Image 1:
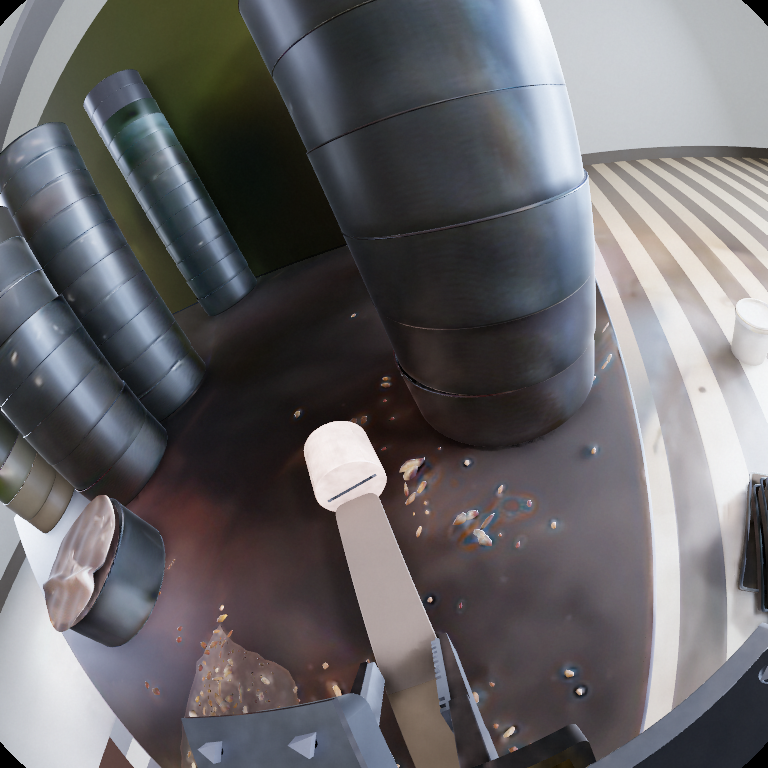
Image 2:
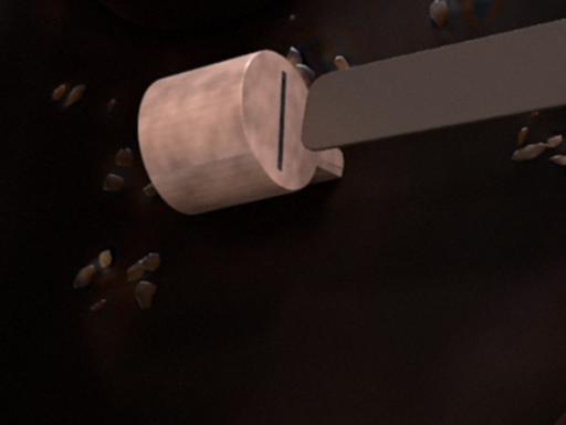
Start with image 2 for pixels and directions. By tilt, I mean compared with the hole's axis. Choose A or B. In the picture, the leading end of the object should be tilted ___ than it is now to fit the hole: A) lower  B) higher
A
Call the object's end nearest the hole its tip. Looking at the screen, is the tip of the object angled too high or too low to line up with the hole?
Too high
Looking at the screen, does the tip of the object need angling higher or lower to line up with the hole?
Lower
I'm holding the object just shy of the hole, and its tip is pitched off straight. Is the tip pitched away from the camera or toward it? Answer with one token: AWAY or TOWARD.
AWAY
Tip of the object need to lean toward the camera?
Yes
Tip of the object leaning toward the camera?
No
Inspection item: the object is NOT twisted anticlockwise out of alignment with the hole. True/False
True
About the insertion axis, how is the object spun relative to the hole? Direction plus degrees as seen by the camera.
CW 6.2°
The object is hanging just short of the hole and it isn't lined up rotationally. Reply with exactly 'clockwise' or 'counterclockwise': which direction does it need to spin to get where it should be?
counterclockwise
